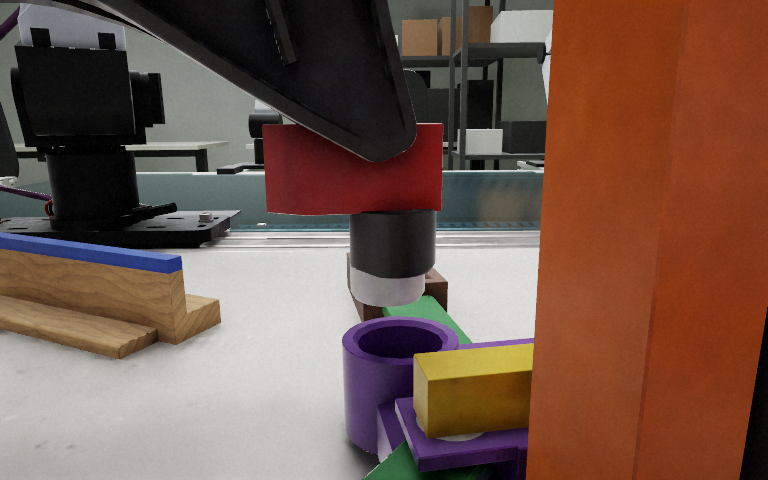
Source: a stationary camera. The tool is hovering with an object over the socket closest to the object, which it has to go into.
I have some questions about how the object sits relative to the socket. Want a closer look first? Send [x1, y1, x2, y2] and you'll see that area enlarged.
[230, 120, 550, 440]
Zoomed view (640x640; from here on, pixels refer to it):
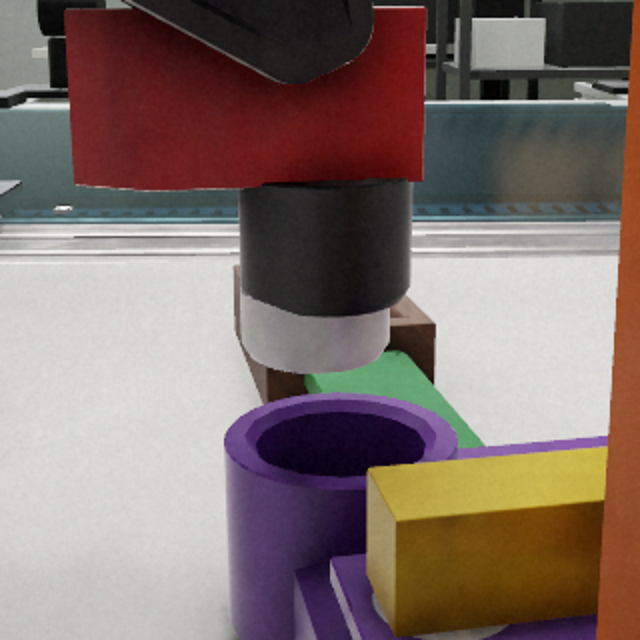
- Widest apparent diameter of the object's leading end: 143 px
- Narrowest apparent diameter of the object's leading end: 47 px
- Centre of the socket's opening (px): (340, 434)

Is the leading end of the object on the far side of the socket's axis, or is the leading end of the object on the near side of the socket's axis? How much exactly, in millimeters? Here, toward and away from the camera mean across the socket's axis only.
Near side, 0.5 mm
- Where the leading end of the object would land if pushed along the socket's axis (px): (316, 436)
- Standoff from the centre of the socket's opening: 13.0 mm
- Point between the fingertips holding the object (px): (253, 103)
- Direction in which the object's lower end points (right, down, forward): [0.01, 0.97, 0.23]
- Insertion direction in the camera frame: [0.01, 0.98, 0.22]

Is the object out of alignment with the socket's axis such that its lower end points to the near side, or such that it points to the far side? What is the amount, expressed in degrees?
Far side, 0.2°
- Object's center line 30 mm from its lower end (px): (314, 142)
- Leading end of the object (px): (315, 351)
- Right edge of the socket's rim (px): (433, 434)

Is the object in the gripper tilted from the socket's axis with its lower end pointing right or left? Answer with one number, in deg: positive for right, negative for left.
-0.2

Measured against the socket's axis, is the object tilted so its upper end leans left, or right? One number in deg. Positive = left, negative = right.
-0.2
